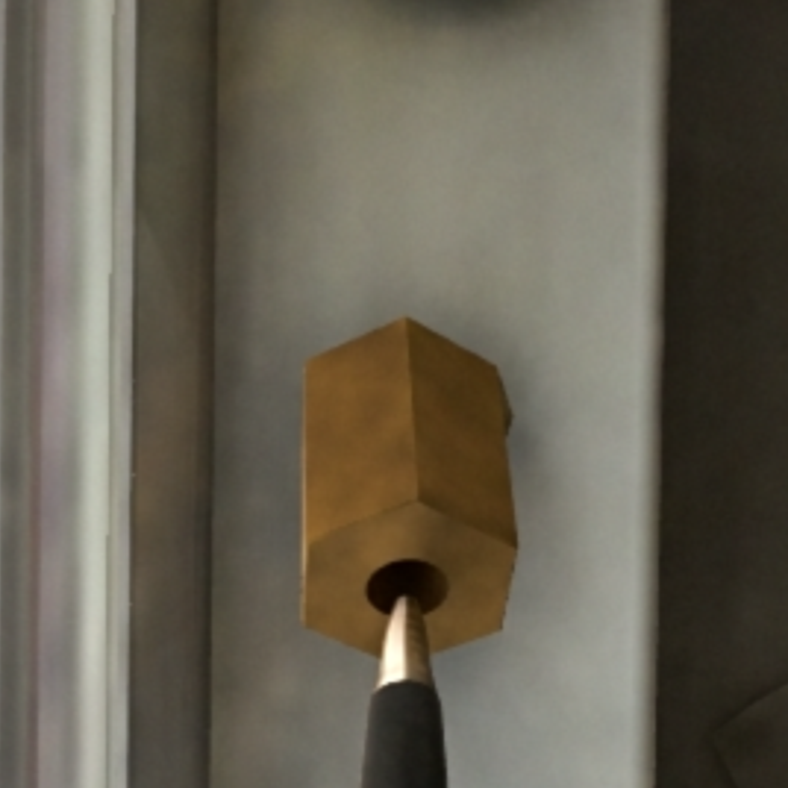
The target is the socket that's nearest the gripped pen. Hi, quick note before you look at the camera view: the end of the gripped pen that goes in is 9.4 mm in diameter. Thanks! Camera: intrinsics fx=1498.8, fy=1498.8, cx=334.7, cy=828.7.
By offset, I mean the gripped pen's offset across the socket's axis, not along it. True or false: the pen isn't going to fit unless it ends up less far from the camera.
True
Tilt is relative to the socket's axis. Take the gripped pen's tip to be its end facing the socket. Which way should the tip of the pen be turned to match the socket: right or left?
Left
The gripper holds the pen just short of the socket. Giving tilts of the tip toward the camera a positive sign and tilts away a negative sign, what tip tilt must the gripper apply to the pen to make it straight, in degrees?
+10°
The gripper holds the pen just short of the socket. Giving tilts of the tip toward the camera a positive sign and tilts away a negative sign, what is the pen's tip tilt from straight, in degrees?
-10°
